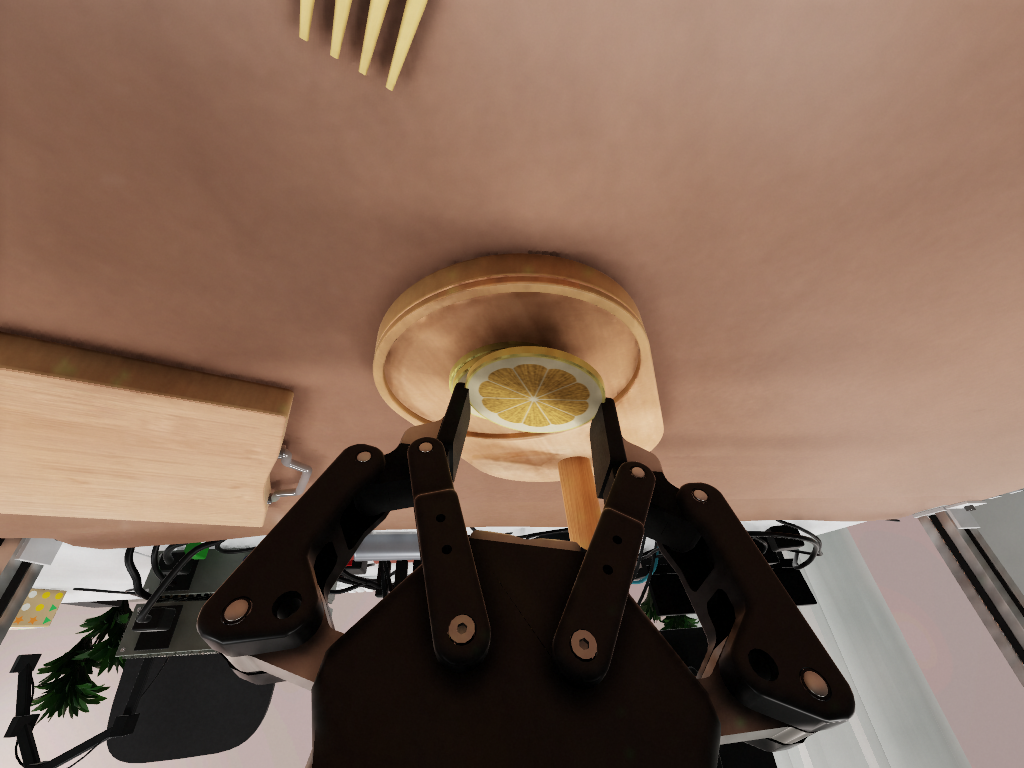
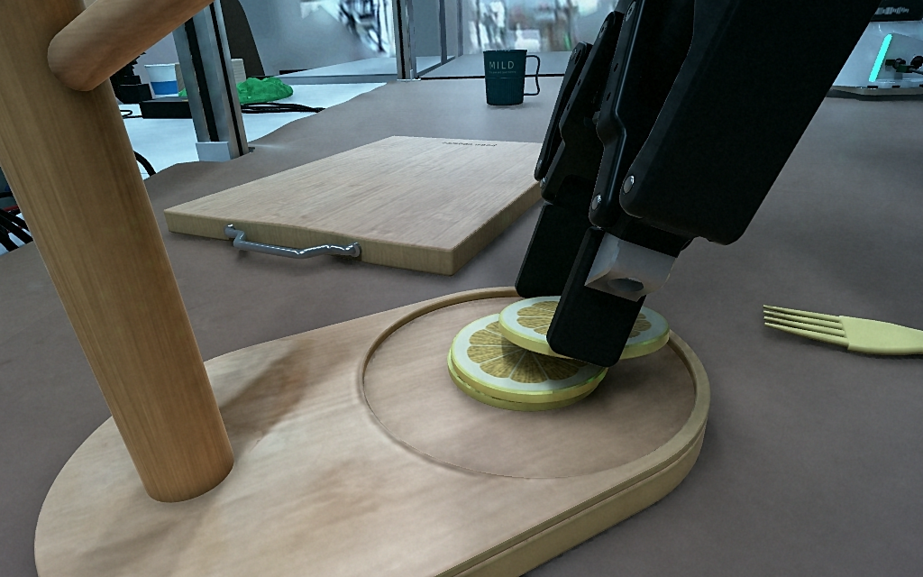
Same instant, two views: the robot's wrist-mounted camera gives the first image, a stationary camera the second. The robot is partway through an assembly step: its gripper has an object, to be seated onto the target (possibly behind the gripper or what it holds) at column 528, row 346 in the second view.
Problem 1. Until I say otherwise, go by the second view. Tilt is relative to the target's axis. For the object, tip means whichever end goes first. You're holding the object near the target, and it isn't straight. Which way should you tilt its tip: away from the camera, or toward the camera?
away

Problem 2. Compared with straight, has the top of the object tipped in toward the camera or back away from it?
It has tipped 10 degrees back away from the camera.

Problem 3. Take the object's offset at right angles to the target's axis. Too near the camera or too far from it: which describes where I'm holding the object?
Too near the camera.

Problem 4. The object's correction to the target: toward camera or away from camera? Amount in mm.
Away from camera, 2.6 mm.
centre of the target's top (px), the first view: [514, 393]
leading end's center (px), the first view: [534, 391]
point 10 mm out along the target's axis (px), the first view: [516, 411]
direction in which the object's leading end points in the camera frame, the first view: [0.10, -0.81, 0.58]
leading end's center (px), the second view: [581, 328]
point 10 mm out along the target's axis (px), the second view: [529, 322]
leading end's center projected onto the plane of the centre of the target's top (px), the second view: [579, 353]
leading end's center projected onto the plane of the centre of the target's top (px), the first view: [532, 371]

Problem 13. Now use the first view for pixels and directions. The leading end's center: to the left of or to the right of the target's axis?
right

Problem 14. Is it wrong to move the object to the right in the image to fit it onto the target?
Yes
